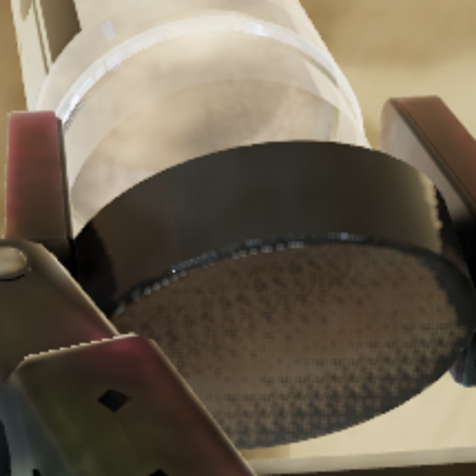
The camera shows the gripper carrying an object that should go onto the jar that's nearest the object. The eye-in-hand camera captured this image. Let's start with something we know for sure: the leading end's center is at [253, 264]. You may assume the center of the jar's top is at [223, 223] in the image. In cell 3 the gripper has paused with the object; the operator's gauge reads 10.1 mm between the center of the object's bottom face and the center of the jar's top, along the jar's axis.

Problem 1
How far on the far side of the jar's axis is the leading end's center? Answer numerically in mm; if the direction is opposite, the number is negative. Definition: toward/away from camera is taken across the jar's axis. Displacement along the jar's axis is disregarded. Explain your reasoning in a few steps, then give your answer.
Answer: Leading end at [253, 264], jar at [223, 223]
Gap along the axis ≈ 10.1 mm
Pushed straight on, it lands at [236, 215]
Its miss has a component of 3.6 px toward the camera
Scale that way ≈ 6.71 px/mm
Offset = 3.6 / 6.71 = 0.5 mm
Answer: -0.5
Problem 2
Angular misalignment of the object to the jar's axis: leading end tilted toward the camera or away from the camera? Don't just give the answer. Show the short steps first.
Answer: If it were straight, the object would be seen about 38° from end-on
It's seen about 57° from end-on
Its rear end leans 57 - 38 = 19° away from the camera, so its leading end points toward the camera
Answer: Toward
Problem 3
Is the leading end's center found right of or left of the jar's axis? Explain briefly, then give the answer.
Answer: Leading end at [253, 264], jar at [223, 223]
Gap along the axis ≈ 10.1 mm
Pushed straight on, it lands at [236, 215]
Its miss has a component of 14.1 px right
Scale that way ≈ 8.33 px/mm
Offset = 14.1 / 8.33 = 1.7 mm
Answer: Right
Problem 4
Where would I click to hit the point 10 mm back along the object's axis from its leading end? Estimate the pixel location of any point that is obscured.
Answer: [270, 339]
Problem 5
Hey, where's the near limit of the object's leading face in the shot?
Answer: [207, 151]
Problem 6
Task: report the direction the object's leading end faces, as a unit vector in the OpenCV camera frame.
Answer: [-0.10, -0.79, 0.60]
